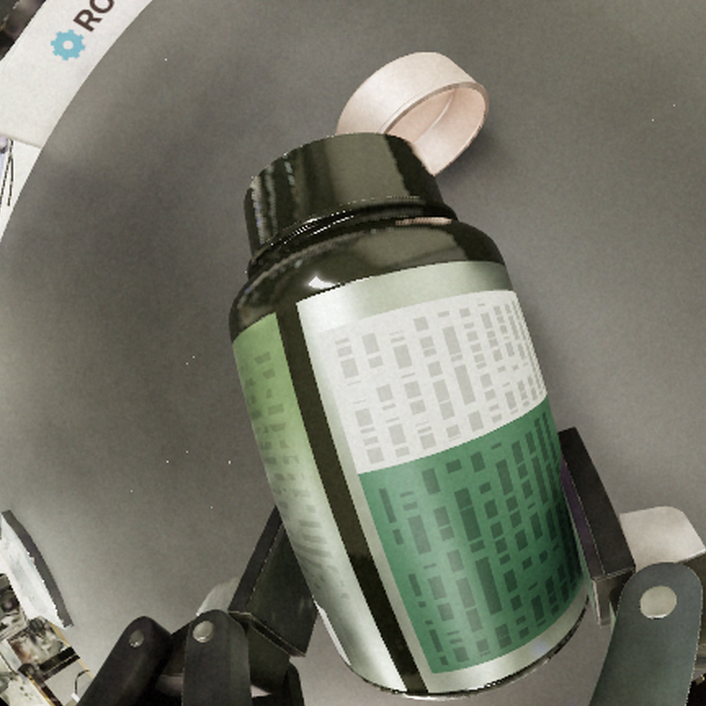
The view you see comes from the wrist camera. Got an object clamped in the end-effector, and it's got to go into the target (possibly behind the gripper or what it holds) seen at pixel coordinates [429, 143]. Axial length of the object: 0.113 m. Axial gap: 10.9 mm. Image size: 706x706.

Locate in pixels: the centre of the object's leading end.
(337, 192)

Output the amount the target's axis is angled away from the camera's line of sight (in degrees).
63.8°

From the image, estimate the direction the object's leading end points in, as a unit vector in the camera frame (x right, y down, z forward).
[-0.28, -0.95, 0.15]

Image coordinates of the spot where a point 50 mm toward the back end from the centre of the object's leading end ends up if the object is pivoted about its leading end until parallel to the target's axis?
(459, 355)

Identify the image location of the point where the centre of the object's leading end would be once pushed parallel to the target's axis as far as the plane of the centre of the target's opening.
(316, 165)

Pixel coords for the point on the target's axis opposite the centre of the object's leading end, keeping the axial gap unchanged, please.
(450, 165)

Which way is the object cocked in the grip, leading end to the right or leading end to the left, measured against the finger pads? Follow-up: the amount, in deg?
right, 0.9°

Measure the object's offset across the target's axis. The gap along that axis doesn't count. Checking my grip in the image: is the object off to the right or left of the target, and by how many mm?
Left, 30 mm

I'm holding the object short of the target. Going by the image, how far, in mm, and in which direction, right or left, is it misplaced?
30 mm, left

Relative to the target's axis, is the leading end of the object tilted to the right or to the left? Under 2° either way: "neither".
right

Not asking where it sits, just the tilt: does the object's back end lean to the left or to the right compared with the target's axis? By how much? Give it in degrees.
left, 18.3°

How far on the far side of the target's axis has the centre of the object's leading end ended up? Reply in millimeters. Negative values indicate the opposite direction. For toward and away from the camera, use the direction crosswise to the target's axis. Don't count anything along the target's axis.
-34

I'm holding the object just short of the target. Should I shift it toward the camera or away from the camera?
I should shift it away from the camera.
